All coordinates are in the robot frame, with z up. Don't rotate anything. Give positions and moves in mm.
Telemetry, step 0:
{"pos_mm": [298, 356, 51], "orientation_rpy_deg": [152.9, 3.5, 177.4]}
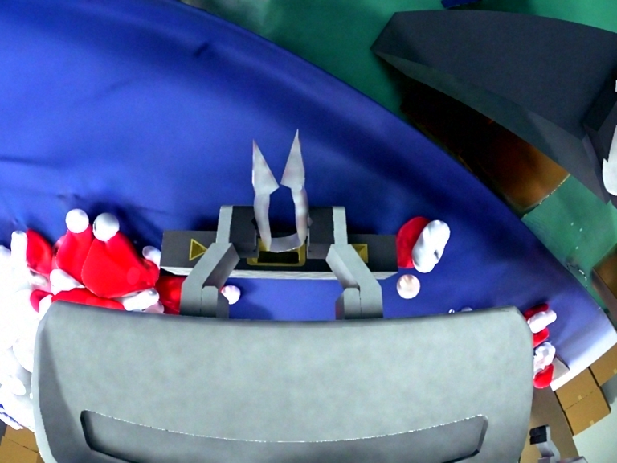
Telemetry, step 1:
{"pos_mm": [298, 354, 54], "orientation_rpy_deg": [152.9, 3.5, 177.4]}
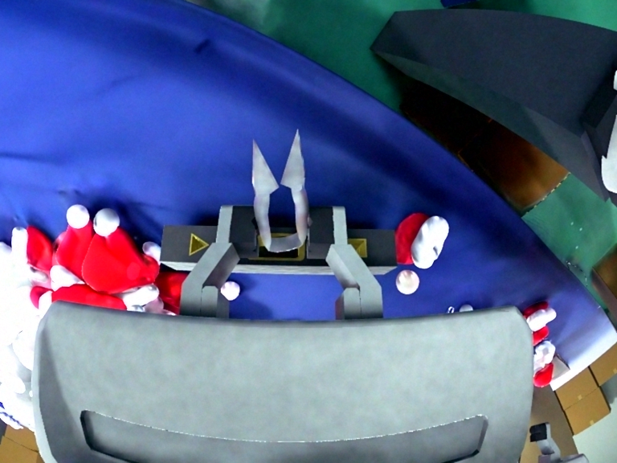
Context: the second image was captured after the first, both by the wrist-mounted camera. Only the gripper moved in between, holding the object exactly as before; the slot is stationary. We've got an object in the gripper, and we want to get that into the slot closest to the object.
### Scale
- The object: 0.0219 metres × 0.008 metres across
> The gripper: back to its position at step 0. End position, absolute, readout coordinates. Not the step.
[298, 356, 51]
